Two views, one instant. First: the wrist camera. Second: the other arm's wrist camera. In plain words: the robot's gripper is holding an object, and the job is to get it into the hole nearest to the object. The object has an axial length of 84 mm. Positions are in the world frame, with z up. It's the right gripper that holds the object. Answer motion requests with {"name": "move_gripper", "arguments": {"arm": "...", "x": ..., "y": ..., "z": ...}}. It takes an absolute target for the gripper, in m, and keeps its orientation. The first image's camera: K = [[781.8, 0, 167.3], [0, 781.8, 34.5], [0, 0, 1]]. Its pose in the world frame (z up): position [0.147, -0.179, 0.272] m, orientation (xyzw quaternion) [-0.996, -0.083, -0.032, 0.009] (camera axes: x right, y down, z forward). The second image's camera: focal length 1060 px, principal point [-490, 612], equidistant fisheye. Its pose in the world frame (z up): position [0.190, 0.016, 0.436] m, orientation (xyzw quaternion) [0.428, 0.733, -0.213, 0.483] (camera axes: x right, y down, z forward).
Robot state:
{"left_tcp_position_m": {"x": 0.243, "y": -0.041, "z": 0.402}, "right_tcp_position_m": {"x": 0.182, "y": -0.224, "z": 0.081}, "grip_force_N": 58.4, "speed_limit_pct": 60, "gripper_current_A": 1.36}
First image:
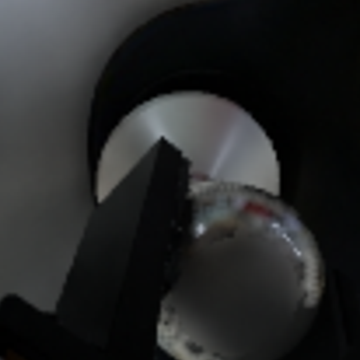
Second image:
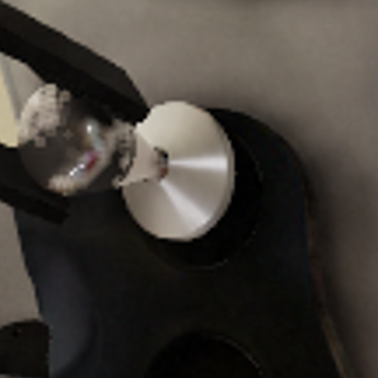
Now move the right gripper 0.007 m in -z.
{"name": "move_gripper", "arguments": {"arm": "right", "x": 0.182, "y": -0.224, "z": 0.074}}
